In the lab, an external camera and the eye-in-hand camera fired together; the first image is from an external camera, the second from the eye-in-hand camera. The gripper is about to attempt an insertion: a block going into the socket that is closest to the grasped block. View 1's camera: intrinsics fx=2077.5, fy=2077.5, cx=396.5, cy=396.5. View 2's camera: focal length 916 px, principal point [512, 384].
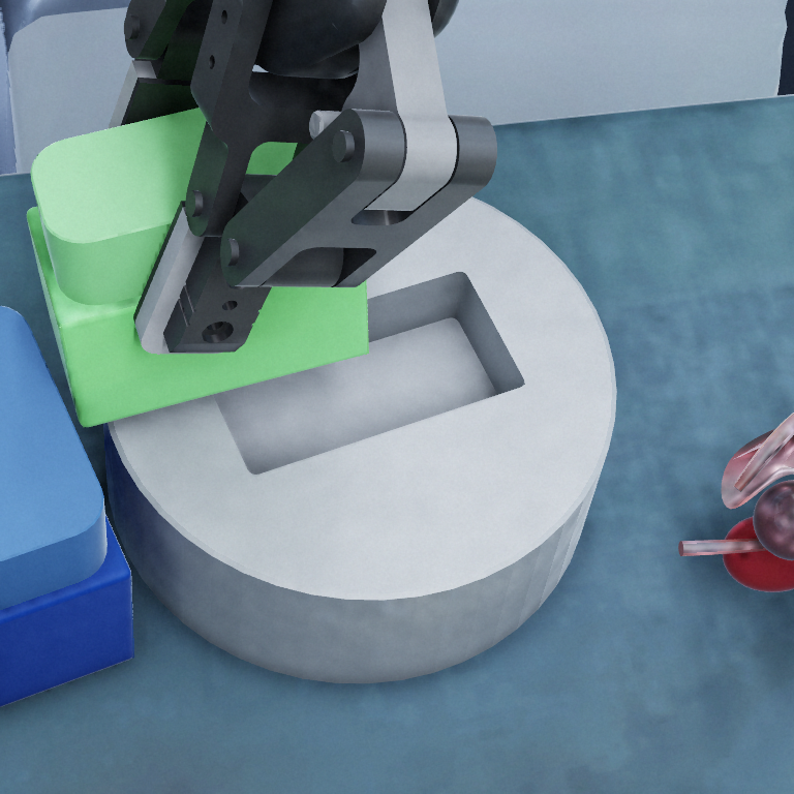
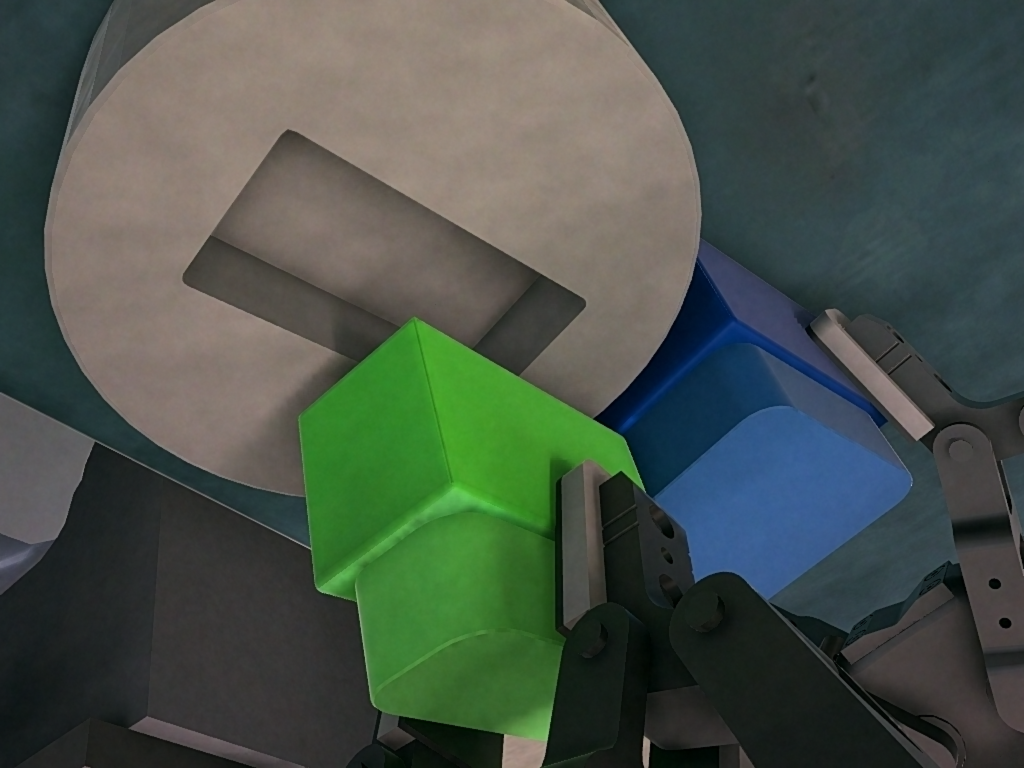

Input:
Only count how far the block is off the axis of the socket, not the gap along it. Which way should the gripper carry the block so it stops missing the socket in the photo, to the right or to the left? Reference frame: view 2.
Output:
It should carry it to the left.
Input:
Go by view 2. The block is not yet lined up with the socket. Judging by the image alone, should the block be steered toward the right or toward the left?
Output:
Toward the left
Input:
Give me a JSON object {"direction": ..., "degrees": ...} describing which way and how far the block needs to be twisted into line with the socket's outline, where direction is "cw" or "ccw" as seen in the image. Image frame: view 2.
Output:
{"direction": "ccw", "degrees": 6}
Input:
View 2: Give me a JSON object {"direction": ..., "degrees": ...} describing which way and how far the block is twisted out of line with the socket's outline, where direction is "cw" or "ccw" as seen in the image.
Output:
{"direction": "cw", "degrees": 6}
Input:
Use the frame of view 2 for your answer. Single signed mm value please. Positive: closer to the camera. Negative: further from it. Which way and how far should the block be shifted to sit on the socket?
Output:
33.1
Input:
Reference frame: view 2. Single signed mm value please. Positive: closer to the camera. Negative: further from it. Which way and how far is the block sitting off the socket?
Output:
-33.1
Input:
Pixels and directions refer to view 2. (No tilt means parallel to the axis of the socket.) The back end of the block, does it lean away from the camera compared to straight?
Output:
Yes
